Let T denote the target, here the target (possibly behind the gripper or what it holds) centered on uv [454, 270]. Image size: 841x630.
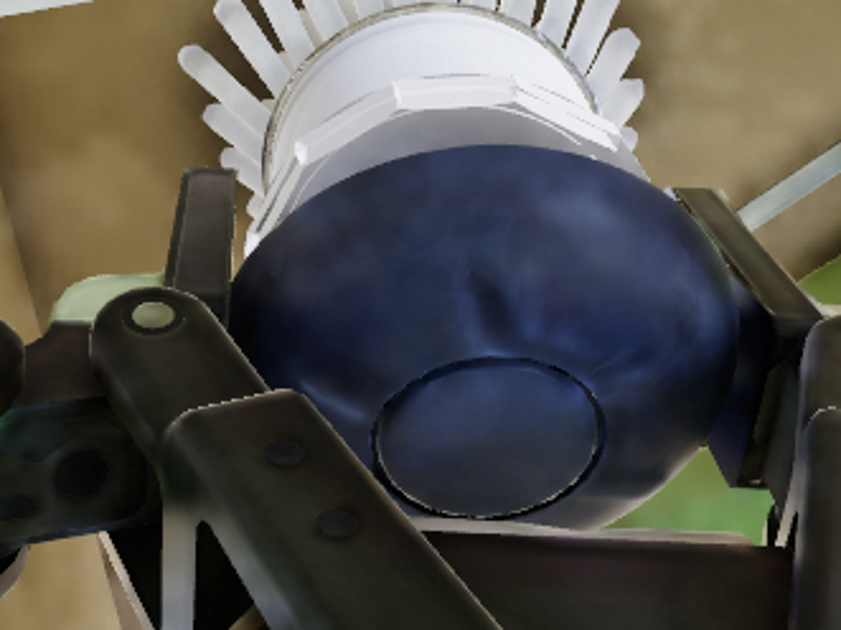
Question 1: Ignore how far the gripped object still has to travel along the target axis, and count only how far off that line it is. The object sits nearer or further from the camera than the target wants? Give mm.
Further, 3.4 mm.
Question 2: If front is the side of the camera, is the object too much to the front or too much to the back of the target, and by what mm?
Too much to the back, 3.4 mm.
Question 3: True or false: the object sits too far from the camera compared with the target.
True
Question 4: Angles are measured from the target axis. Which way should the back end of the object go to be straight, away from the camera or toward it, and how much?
Toward the camera, 14.2 degrees.
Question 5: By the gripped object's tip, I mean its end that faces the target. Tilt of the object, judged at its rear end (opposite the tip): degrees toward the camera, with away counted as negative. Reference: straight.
-14.2°
